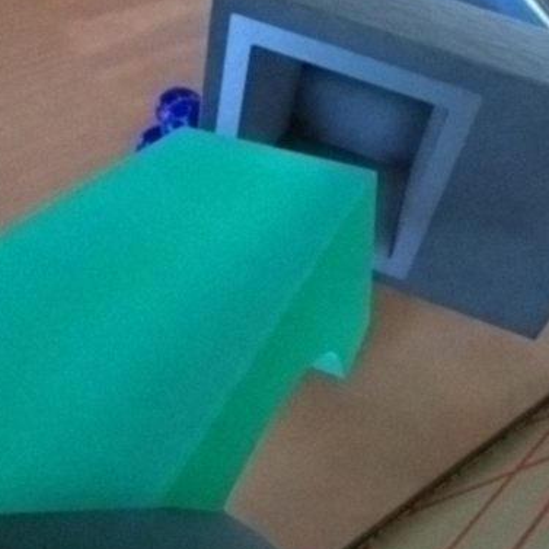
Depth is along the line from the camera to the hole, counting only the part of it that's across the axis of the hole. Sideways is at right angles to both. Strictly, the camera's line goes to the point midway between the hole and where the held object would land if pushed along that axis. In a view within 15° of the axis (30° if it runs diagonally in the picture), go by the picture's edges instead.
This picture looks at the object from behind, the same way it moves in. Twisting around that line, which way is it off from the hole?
Counterclockwise.

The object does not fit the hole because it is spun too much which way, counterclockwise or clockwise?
counterclockwise

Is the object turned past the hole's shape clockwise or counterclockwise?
counterclockwise

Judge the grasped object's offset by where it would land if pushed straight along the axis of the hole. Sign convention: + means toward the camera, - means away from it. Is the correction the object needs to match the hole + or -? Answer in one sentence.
The correction is +.

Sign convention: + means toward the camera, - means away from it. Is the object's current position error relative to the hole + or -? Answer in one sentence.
The error is -.

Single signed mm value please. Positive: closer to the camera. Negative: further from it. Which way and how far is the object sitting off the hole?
-2.2

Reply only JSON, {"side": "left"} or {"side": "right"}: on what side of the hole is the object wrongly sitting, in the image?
{"side": "left"}

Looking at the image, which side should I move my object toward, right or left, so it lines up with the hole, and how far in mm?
Right, 0.9 mm

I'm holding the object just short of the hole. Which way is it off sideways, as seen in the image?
Left.

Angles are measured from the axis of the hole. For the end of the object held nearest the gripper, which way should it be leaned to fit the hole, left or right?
right

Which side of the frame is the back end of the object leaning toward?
Left

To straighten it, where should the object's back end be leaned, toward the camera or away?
It should be leaned toward the camera.
